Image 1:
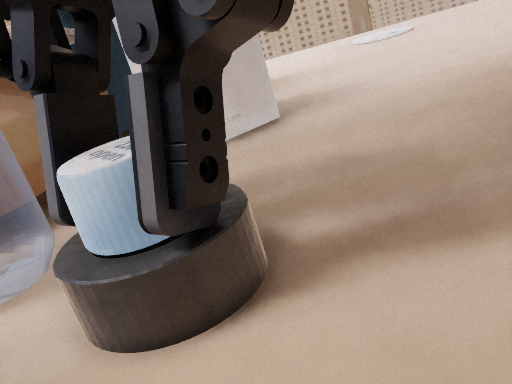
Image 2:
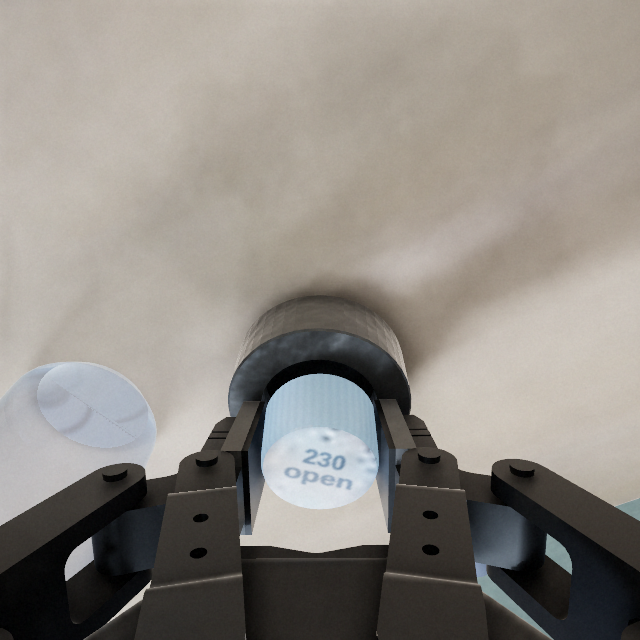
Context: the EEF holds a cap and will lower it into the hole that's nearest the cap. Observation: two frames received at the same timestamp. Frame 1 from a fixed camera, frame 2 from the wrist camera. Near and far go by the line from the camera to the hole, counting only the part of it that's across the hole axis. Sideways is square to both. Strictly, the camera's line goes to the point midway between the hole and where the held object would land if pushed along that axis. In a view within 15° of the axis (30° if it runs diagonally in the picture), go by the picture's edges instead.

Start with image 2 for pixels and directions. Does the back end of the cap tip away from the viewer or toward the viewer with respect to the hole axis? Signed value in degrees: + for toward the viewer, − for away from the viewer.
0
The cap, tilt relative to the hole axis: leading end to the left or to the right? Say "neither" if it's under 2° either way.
neither
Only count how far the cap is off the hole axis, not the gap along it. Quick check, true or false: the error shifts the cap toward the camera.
False
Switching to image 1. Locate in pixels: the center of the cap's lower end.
(145, 223)
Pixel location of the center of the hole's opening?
(151, 223)
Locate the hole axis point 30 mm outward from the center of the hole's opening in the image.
(111, 124)
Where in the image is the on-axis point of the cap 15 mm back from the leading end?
(125, 175)
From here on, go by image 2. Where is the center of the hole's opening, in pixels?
(319, 408)
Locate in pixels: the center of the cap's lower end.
(320, 416)
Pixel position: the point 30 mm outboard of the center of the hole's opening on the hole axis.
(317, 482)
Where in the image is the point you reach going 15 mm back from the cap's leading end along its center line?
(319, 451)
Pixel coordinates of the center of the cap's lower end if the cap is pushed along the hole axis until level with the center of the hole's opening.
(320, 413)
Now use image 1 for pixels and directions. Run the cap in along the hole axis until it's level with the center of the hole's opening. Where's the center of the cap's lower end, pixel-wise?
(146, 227)
